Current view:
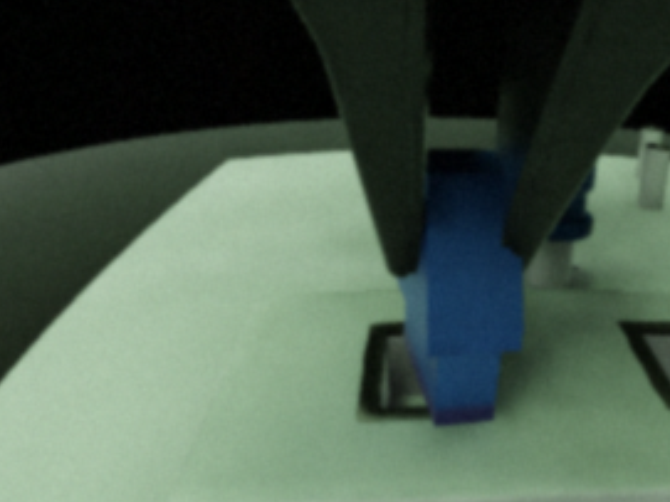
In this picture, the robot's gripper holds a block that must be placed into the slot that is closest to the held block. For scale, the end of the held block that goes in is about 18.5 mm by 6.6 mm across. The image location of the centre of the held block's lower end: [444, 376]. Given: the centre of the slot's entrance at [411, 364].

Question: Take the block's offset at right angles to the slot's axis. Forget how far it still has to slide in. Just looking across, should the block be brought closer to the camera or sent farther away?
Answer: farther away

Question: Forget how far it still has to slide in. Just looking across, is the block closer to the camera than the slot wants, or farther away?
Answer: closer

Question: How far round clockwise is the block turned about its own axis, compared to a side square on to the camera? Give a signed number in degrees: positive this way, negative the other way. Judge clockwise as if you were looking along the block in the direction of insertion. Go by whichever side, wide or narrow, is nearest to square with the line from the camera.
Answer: -15

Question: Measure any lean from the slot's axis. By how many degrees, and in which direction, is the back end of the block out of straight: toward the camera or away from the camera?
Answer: 3°, toward the camera

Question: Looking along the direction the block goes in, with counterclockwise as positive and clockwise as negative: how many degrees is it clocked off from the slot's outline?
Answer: 11°

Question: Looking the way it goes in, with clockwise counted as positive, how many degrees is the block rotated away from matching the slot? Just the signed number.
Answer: -11

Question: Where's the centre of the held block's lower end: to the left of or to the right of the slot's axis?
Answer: right

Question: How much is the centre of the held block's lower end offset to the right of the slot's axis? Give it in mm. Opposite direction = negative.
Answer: 4.0

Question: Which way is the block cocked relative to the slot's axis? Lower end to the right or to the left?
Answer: left

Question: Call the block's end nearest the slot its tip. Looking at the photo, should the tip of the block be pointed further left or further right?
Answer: It should be pointed further right.

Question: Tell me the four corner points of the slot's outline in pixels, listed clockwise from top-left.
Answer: [385, 330], [439, 328], [444, 406], [378, 408]

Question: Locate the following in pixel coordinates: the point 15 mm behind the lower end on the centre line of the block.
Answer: [453, 259]

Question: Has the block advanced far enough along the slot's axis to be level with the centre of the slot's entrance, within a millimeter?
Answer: yes

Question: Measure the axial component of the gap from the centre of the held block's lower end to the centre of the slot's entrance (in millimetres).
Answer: 0.9

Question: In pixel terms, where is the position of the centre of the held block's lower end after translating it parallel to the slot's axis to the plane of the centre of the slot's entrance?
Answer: [444, 383]

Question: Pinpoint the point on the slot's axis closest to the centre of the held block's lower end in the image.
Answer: [411, 357]
